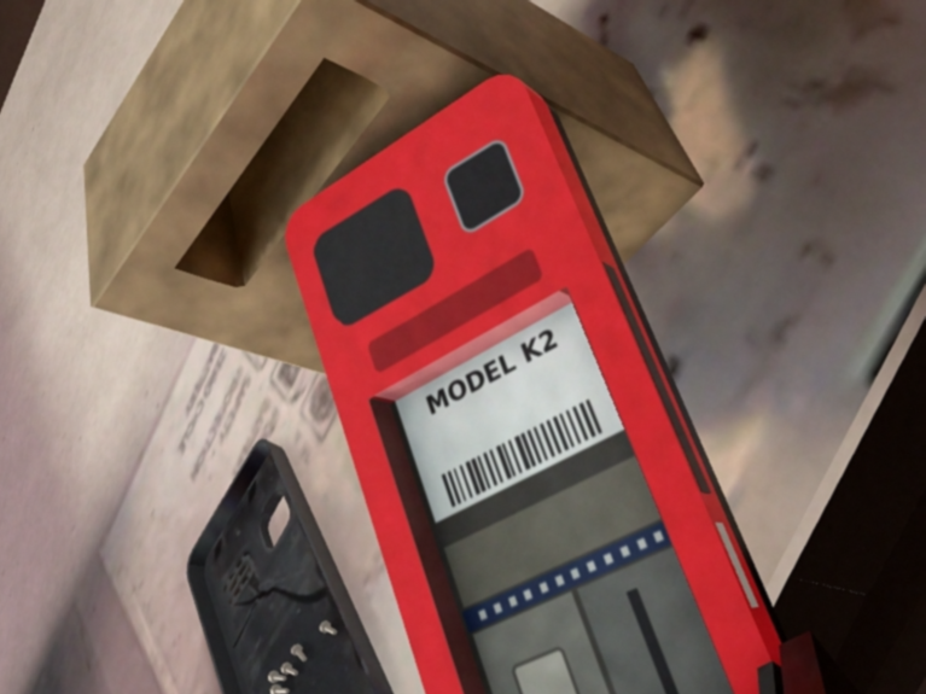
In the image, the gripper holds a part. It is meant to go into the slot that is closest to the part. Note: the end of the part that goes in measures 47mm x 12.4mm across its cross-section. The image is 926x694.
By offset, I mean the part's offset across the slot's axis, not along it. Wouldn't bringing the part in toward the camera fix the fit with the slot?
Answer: No

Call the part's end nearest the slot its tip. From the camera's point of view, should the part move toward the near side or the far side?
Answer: Toward the far side.

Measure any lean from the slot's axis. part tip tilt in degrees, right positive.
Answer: -3

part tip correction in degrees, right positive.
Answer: 3

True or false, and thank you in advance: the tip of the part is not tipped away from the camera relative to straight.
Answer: True

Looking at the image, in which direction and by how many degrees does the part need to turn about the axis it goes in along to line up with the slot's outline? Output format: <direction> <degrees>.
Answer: counterclockwise 14

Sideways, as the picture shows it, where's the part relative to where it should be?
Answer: Too far right
